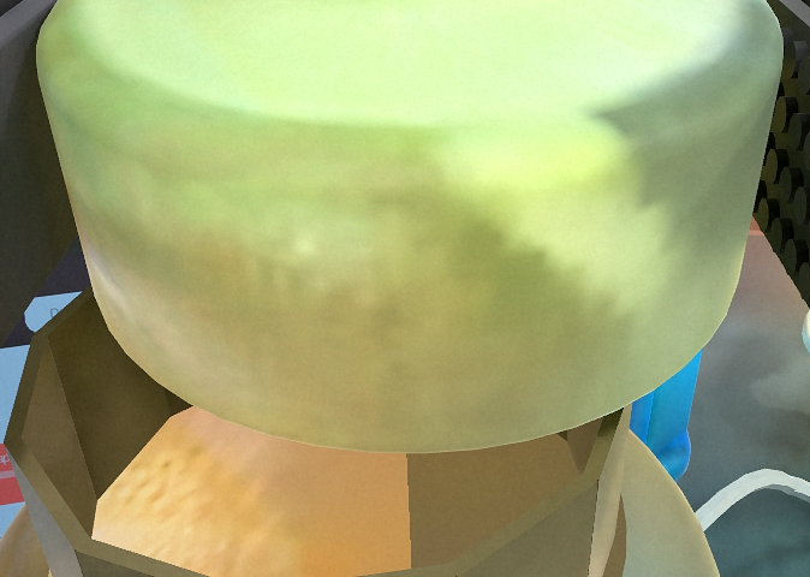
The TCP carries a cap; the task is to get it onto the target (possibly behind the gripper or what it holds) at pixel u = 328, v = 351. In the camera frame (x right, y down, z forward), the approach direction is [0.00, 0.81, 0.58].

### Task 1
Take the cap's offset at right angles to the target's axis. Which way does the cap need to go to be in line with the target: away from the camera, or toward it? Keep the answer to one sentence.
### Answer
It needs to go toward the camera.

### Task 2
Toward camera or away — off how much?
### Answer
12.8 mm away from the camera.

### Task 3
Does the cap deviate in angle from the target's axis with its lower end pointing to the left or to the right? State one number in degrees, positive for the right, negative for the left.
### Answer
0

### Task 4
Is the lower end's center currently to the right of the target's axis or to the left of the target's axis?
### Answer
right

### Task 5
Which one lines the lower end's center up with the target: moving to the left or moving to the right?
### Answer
left

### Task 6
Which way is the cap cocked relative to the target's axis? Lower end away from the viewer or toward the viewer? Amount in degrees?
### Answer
0°
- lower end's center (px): [419, 235]
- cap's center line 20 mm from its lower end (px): [415, 52]
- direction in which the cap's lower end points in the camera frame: [-0.01, 0.81, 0.59]
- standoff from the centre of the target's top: 4.4 mm
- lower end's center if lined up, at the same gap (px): [324, 315]
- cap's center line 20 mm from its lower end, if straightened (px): [414, 52]
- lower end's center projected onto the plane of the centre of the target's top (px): [420, 270]
